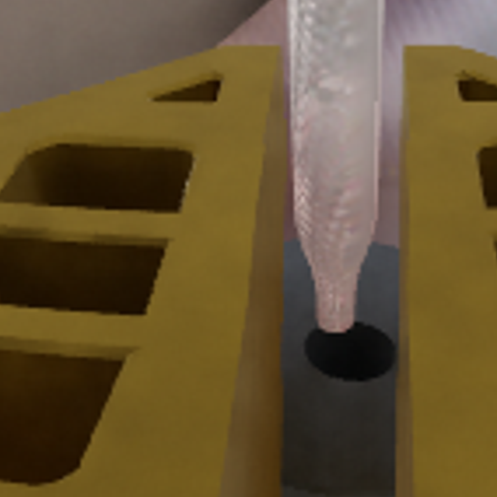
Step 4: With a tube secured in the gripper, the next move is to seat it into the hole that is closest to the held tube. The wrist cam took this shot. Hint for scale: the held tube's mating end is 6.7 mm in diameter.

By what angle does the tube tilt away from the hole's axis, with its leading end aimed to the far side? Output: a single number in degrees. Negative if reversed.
14
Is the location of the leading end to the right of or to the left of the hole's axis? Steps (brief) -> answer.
Leading end at [335, 318], hole at [350, 350]
Gap along the axis ≈ 2.4 mm
Pushed straight in, it lands at [332, 337]
Its miss has a component of 19.5 px left
Scale that way ≈ 10.98 px/mm
Offset = 19.5 / 10.98 = 1.8 mm
So: Left
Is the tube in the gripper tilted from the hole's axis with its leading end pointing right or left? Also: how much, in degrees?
5 degrees right
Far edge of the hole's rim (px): [354, 320]
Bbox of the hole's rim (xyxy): [303, 320, 397, 381]
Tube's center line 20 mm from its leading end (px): [336, 173]
